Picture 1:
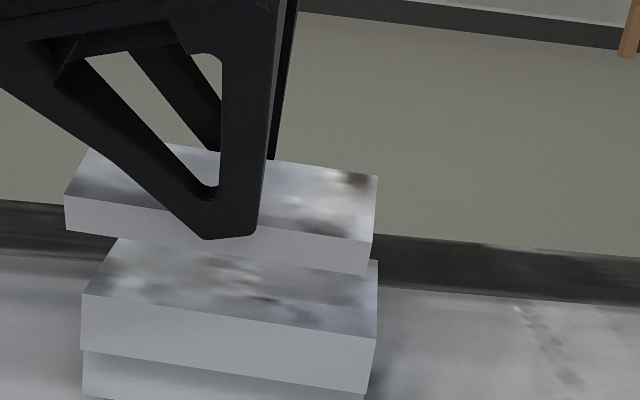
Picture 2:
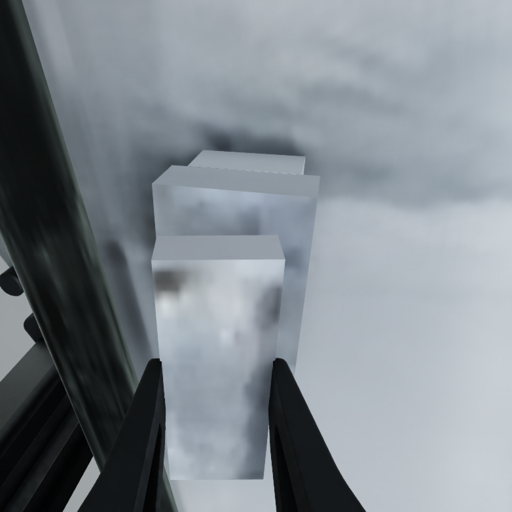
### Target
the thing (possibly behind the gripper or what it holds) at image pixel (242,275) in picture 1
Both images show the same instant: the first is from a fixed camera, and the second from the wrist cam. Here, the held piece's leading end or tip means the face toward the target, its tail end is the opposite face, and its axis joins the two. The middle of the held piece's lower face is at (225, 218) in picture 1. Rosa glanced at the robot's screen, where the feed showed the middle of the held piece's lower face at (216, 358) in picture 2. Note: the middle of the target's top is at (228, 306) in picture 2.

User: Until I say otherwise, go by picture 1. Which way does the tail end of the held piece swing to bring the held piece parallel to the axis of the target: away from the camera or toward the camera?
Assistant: Away
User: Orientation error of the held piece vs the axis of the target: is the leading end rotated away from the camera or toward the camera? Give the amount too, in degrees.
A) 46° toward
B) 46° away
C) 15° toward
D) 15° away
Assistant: D
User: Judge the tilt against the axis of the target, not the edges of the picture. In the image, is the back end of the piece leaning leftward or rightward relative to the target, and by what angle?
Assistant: Leftward, 2°
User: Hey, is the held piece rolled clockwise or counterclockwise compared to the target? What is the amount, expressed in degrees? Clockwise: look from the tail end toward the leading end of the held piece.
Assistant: 0°
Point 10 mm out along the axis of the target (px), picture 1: (245, 243)
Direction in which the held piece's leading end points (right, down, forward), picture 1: [-0.11, 0.78, 0.61]
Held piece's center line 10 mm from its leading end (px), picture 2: (217, 384)
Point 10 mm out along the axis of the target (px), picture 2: (221, 326)
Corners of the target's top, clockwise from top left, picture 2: (150, 182), (319, 196), (291, 406), (166, 382)
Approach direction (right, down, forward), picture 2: [0.25, -0.49, 0.83]
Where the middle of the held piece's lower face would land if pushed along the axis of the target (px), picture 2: (229, 322)
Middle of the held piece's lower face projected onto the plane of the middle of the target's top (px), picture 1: (220, 272)
